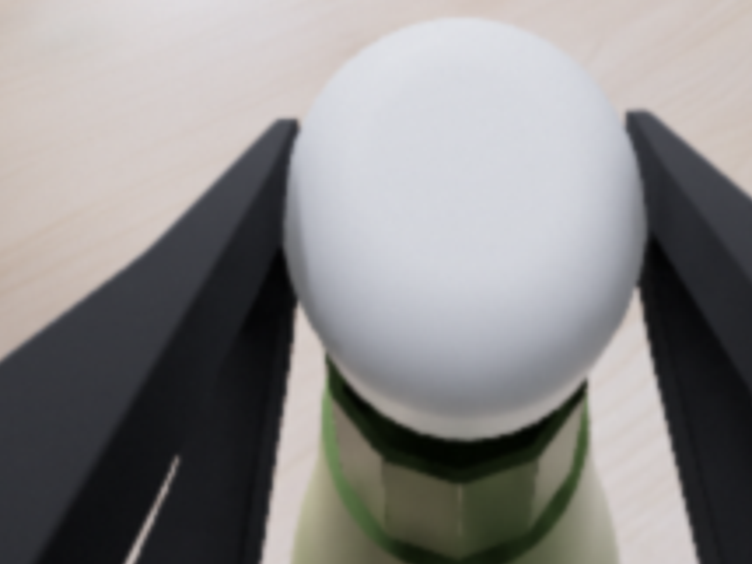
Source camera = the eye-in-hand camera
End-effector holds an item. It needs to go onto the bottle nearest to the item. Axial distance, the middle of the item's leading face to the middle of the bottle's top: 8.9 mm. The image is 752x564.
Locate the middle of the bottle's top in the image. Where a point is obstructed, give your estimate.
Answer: [456, 313]
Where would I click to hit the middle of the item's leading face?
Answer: [462, 238]
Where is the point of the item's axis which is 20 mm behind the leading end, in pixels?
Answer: [464, 192]
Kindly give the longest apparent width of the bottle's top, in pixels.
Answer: 300 px
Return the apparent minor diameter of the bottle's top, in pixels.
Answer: 271 px
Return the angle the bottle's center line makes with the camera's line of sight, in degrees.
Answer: 25°
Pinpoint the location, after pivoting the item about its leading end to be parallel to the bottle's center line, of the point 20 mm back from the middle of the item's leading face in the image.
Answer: [465, 149]
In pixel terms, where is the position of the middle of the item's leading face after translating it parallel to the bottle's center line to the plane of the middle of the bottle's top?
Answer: [461, 273]
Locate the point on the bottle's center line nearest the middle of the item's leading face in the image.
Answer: [457, 279]
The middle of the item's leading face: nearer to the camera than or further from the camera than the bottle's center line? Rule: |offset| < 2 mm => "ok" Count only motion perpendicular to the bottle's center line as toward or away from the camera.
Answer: further
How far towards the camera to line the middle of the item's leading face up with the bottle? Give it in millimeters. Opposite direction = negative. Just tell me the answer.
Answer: 5
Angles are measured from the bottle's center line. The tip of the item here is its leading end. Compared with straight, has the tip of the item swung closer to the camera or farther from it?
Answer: farther
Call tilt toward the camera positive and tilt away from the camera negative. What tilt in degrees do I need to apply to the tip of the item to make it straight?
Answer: +15°
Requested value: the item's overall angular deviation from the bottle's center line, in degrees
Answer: 15°
